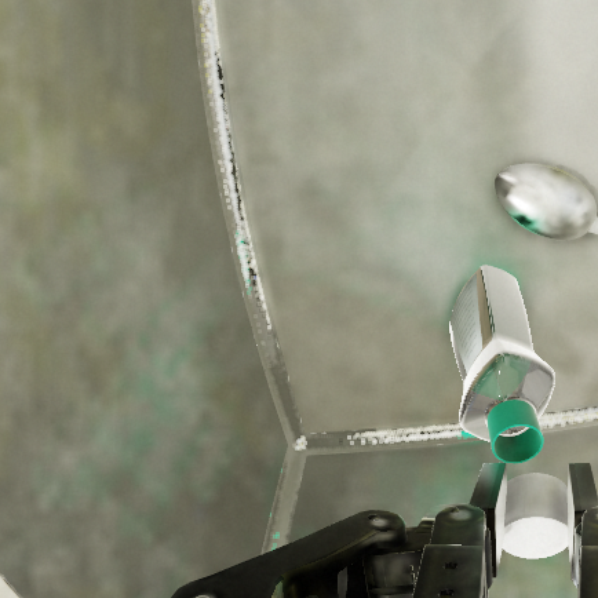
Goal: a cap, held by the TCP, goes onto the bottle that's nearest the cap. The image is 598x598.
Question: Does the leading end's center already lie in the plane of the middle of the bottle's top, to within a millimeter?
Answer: no
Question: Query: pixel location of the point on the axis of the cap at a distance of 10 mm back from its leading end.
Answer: [534, 519]
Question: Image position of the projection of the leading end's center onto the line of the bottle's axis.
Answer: [533, 504]
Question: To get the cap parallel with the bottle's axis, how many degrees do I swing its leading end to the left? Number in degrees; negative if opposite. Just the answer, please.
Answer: 9
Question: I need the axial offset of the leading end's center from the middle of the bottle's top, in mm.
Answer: 31
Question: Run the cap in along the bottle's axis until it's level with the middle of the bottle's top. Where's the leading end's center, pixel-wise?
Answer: [518, 436]
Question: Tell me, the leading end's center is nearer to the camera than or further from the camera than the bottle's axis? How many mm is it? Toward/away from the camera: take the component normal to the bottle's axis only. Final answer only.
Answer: 4 mm nearer
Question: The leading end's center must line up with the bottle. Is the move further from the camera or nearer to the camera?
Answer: further
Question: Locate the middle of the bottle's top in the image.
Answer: [517, 444]
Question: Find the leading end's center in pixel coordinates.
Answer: [533, 496]
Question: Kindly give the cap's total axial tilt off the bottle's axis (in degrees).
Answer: 9
